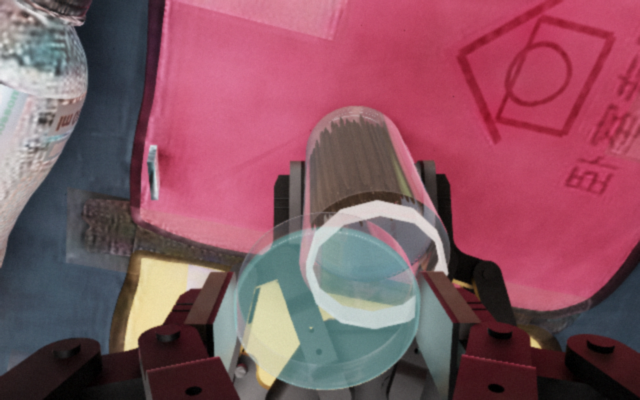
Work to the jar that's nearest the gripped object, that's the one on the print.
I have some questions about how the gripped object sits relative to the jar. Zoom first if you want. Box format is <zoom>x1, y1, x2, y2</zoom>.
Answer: <zoom>140, 30, 510, 400</zoom>
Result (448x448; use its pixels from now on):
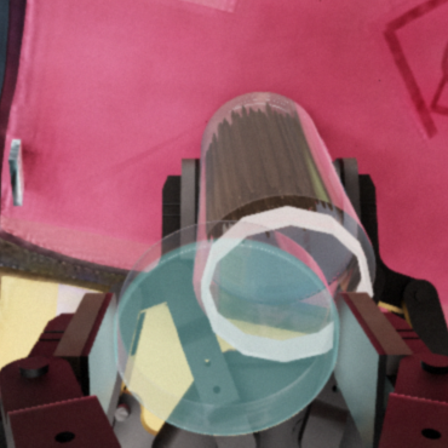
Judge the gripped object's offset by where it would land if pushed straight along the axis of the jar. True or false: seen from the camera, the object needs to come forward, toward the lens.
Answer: False
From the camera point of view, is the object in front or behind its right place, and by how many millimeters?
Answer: In front, 7 mm
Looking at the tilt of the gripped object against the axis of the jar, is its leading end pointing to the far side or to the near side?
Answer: Far side
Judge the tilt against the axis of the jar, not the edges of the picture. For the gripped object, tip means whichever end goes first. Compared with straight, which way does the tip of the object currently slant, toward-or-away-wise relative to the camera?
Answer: Away from the camera
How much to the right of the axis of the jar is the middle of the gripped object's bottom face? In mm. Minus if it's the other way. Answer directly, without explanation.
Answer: -17
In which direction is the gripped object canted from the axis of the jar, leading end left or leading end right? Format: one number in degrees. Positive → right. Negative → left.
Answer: -1
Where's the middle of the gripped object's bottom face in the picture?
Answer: (225, 318)
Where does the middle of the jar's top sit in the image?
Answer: (287, 296)
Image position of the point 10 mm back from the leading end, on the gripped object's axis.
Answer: (226, 340)
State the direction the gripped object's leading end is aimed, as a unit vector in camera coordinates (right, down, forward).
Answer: [-0.02, -0.36, 0.93]
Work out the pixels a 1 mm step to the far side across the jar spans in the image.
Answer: 2.9
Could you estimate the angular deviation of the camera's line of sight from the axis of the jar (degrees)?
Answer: 36
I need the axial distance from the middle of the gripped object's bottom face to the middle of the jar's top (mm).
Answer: 17
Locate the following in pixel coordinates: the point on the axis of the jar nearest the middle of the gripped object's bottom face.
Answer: (294, 334)
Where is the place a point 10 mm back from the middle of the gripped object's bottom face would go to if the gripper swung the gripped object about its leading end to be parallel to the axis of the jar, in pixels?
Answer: (226, 344)
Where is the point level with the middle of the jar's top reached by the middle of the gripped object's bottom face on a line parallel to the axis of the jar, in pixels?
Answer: (223, 281)
